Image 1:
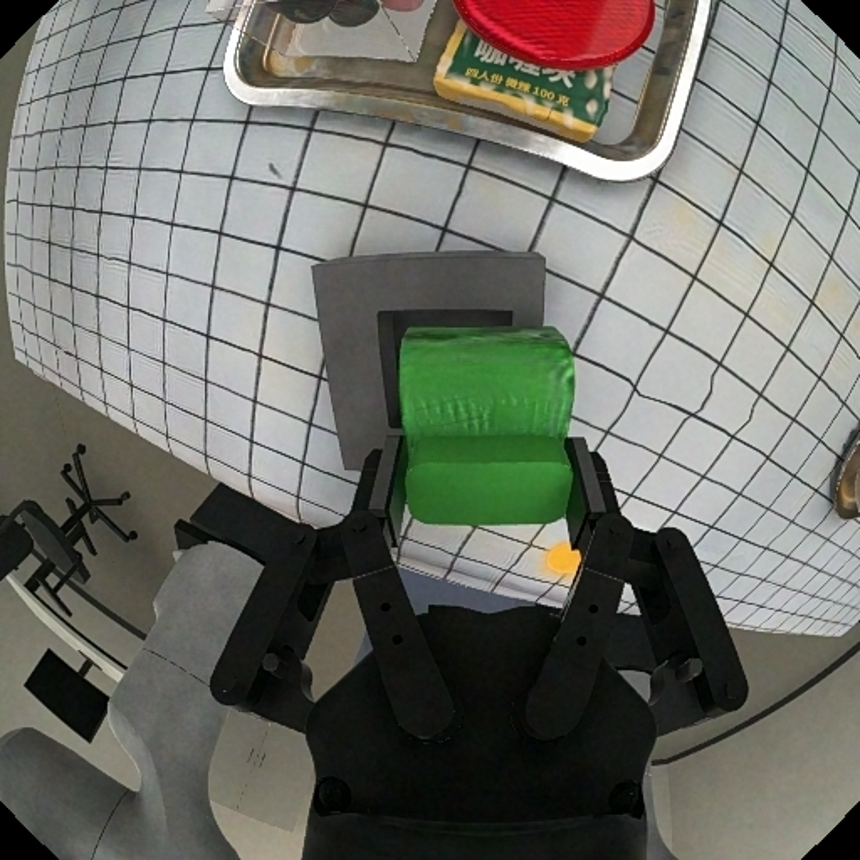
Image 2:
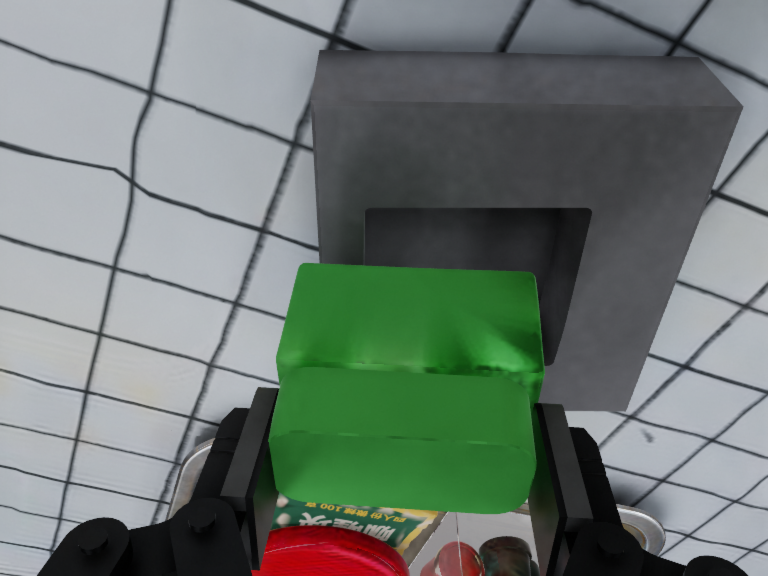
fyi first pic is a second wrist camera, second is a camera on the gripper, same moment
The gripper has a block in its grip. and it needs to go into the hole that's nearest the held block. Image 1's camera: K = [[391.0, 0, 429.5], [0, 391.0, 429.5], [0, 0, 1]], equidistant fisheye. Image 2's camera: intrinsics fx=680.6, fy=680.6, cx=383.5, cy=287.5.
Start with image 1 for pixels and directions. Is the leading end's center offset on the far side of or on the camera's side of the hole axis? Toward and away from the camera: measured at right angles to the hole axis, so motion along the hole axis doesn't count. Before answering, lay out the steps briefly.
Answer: Image 1: leading end at [481, 393], hole at [446, 373]
Image 2: leading end at [412, 345], hole at [468, 293]
Let g be the gap along the axis, d the offset away from image 1's camera, and s the offset to the right in image 1
s ≈ 18.4 mm
In image 1 it looks 3.5 mm out along the axis: 0.39 g + 0.91 d - 0.11 s = 3.5
In image 2 it looks 12.9 mm out along the axis: 0.66 g - 0.69 d - 0.29 s = 12.9
Solving: g = 23.5 mm, d = -4.0 mm
Final answer: Camera's side

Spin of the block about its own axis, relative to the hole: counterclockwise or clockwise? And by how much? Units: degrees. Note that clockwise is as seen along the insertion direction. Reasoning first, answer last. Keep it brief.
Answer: Across its leading end, its midline runs from [411, 393] to [551, 393]
Matched to the hole, that would run from [411, 393] to [551, 393]
So it's rolled about 0°
Final answer: 0°

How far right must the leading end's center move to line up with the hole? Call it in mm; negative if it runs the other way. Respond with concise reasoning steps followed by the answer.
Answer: Leading end at [481, 393], hole at [446, 373]
Gap along the axis ≈ 23.3 mm
Pushed straight in, it lands at [483, 373]
Its miss has a component of 36.1 px right
Scale that way ≈ 1.97 px/mm
Offset = 36.1 / 1.97 = 18.3 mm
Final answer: -18.3

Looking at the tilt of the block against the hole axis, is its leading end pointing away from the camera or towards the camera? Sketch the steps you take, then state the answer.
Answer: Leading end at [481, 393]
50 mm back along its center line: [486, 452]
If it were straight, that would be at [475, 454]
The difference has a component of 4.2 px towards the camera
At about 2.45 px/mm, that's 4.2 / 2.45 = 1.7 mm
Its rear end leans asin(1.7 / 50) = 2° that way, so its leading end points away from the camera
Final answer: Away

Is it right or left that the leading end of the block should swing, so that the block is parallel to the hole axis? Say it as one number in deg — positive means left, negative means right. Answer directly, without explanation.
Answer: -4

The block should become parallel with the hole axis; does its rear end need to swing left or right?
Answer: Left
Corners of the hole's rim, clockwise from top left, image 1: [375, 310], [516, 310], [510, 433], [387, 428]
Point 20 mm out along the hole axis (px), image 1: [441, 390]
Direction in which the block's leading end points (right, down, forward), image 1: [0.08, -0.49, 0.87]
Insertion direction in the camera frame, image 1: [0.15, -0.50, 0.85]
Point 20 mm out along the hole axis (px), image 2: [474, 336]
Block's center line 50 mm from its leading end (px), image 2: [405, 493]
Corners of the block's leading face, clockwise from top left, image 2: [299, 257], [537, 269], [506, 417], [312, 405]
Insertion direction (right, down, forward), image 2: [0.00, -0.65, 0.76]
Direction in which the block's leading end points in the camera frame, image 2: [0.07, -0.66, 0.75]
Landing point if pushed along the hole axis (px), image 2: [410, 294]
